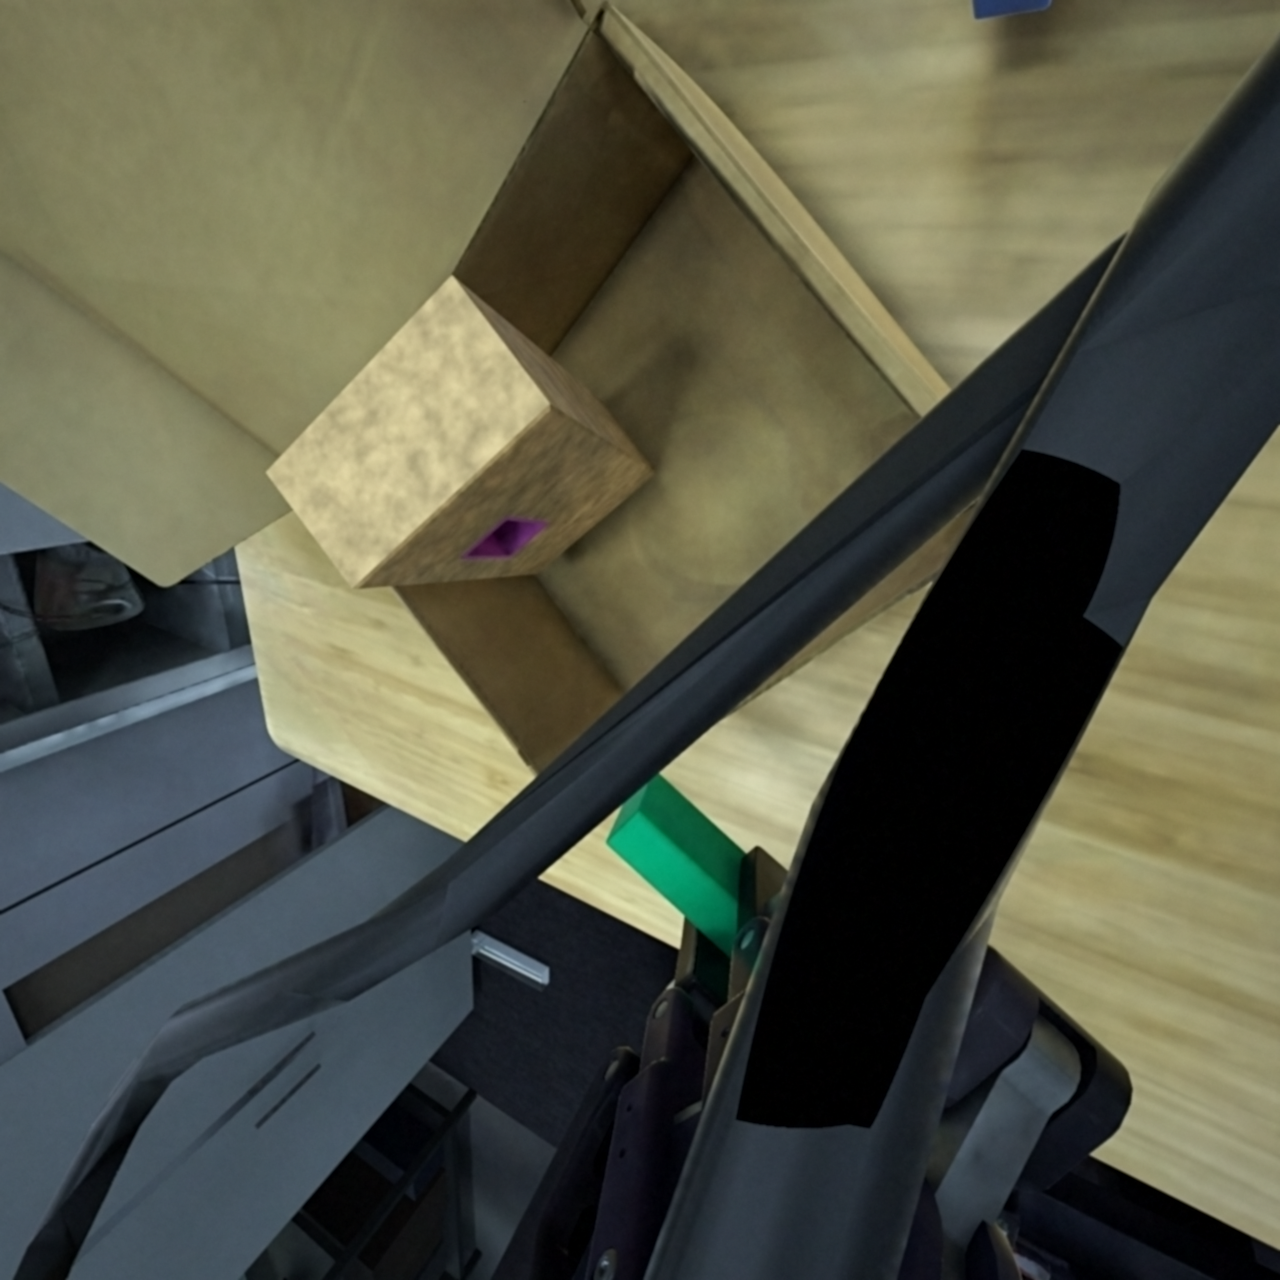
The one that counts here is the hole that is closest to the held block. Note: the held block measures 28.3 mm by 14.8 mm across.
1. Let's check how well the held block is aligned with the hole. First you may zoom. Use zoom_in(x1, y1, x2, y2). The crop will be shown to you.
zoom_in(210, 300, 890, 980)
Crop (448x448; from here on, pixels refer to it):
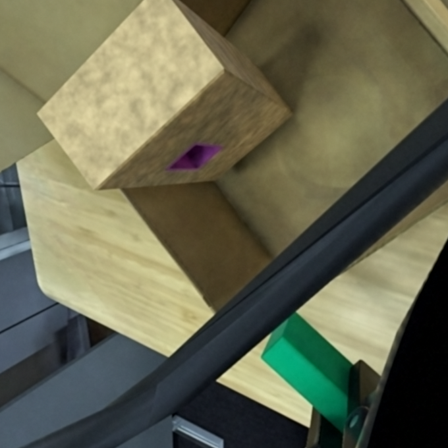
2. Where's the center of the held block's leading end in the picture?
(277, 331)
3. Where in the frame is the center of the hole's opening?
(196, 157)
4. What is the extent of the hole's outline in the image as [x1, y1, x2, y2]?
[168, 144, 220, 168]
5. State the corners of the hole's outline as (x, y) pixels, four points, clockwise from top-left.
(168, 168), (195, 144), (220, 147), (197, 168)
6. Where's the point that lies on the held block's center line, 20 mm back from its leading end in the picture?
(310, 361)
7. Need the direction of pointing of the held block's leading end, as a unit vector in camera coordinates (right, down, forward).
[-0.74, -0.68, -0.01]
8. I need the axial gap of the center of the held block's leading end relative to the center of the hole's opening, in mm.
85.3
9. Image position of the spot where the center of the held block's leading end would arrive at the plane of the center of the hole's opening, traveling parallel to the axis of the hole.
(164, 181)
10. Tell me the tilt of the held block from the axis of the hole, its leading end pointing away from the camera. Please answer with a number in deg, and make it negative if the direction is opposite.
-1
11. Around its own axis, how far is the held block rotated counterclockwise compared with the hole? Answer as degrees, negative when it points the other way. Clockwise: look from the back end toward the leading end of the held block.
2
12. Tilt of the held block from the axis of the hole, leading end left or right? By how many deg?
10 degrees left
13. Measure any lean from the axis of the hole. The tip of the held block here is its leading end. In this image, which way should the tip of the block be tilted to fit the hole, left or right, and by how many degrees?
Right, 10 degrees
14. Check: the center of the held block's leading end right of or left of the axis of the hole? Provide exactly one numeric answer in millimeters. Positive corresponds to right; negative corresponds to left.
-18.0
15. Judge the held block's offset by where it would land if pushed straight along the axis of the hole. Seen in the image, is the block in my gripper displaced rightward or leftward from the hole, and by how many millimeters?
Leftward, 18.0 mm
